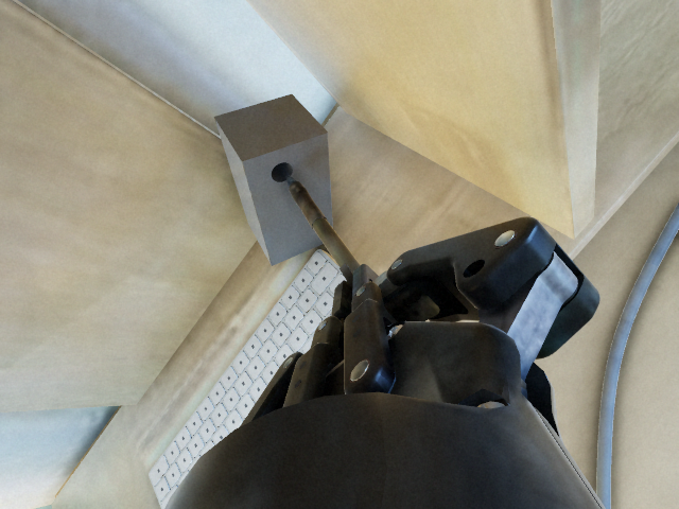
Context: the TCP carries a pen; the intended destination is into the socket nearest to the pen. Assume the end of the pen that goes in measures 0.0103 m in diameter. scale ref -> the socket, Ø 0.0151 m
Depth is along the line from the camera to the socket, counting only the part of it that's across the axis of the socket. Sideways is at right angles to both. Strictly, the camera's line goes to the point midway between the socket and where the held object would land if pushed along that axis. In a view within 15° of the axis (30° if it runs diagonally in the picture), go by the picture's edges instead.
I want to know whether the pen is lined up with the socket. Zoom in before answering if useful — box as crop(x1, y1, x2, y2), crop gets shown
crop(240, 130, 350, 240)
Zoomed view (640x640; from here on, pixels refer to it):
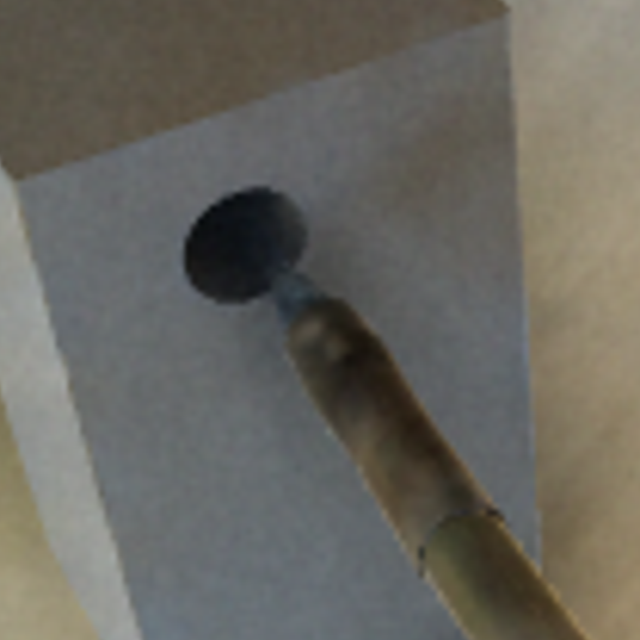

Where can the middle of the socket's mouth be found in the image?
(245, 246)

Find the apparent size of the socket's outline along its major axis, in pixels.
133 px

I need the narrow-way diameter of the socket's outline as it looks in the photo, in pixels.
104 px

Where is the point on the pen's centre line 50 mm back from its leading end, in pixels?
(467, 545)

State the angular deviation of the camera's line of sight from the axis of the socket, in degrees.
41°

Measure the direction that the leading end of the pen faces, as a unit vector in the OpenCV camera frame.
[-0.47, -0.68, 0.56]

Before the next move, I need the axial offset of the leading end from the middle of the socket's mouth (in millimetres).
1.0 mm

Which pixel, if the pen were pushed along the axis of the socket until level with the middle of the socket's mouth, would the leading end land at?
(272, 261)

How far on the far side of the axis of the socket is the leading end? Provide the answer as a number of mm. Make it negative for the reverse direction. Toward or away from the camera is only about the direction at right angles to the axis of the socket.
4.1

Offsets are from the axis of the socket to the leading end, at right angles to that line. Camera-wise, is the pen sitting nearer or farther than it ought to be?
farther
